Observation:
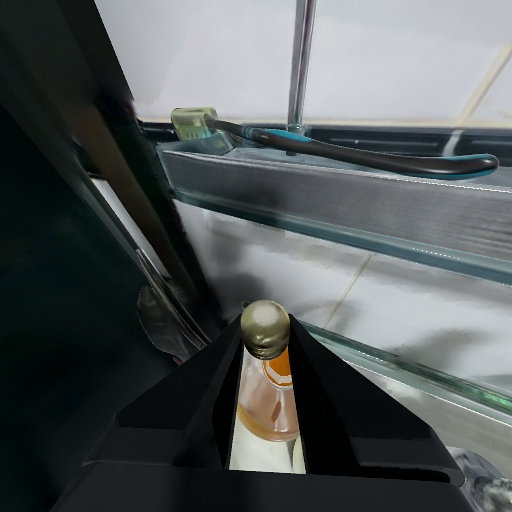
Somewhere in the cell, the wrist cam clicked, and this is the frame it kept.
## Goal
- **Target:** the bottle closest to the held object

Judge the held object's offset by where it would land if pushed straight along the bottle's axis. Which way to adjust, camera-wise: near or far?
Near.

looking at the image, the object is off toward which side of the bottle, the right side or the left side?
the left side

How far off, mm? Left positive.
13 mm

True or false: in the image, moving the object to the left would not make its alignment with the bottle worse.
False
